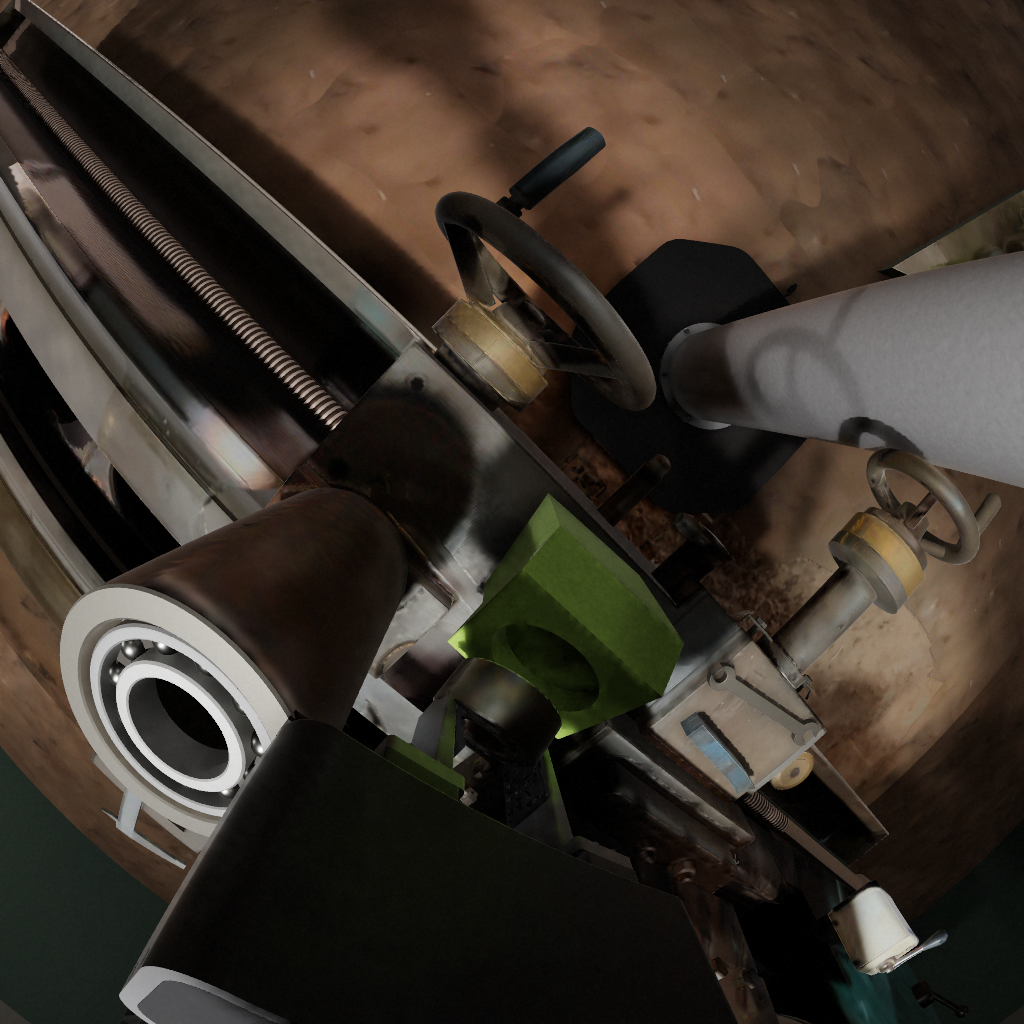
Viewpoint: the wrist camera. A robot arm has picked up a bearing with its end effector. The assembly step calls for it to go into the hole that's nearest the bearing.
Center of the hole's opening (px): [542, 670]
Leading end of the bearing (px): [511, 695]
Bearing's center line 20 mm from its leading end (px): [484, 732]
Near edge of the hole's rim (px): [565, 639]
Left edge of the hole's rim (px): [493, 635]
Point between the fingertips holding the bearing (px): [482, 731]
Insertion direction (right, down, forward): [0.51, -0.49, 0.71]
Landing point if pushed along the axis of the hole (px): [536, 660]
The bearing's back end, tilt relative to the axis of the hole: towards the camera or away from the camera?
Away
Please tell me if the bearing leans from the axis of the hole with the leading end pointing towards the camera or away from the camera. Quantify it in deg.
Towards, 10°
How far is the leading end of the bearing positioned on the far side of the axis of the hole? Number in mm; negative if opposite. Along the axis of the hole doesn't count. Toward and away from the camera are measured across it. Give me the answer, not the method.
-4
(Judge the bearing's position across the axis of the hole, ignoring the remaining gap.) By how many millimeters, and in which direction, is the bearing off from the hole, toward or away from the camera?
4 mm toward the camera
